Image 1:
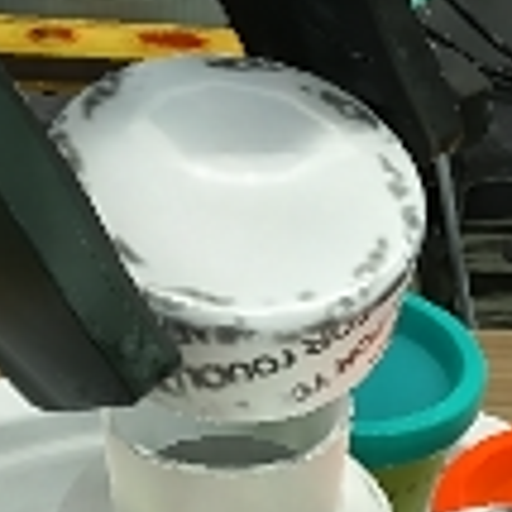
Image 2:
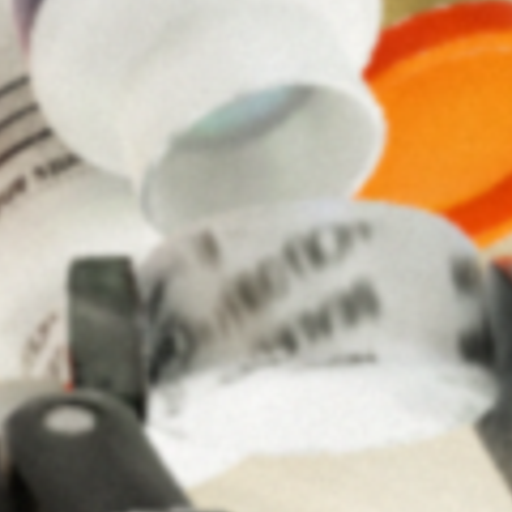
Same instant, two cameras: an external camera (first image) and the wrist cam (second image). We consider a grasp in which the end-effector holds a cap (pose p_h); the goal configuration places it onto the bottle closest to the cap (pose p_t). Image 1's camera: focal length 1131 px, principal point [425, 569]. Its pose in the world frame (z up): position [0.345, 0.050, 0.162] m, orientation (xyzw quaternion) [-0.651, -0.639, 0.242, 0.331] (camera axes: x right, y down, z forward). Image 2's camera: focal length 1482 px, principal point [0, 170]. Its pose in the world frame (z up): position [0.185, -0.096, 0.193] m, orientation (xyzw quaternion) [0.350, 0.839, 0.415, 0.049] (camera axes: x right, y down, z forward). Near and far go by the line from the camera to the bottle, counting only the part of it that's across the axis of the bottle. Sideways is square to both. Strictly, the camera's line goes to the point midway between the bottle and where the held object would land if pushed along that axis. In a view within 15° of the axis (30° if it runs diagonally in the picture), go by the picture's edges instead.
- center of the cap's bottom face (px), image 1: [227, 293]
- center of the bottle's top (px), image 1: [227, 397]
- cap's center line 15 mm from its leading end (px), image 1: [237, 195]
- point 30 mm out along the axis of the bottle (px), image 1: [224, 157]
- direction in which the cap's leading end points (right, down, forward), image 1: [-0.21, 0.46, 0.86]
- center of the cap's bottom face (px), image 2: [303, 261]
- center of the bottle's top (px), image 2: [262, 169]
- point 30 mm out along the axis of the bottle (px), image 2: [353, 374]
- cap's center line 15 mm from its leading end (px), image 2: [314, 389]
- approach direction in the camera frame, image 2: [-0.21, -0.73, 0.65]
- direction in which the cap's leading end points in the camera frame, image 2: [0.00, -0.91, 0.42]
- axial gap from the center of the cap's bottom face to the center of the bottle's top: 14.2 mm
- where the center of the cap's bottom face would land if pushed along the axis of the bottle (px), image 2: [262, 170]
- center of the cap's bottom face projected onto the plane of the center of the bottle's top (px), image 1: [228, 398]

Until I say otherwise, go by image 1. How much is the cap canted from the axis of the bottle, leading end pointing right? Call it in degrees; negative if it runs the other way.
-4

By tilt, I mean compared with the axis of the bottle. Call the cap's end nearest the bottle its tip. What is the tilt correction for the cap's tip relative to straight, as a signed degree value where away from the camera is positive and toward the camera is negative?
-20°

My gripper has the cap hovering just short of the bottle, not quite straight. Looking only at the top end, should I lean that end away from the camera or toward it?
Away from the camera.

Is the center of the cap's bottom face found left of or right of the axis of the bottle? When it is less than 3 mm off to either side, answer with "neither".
neither
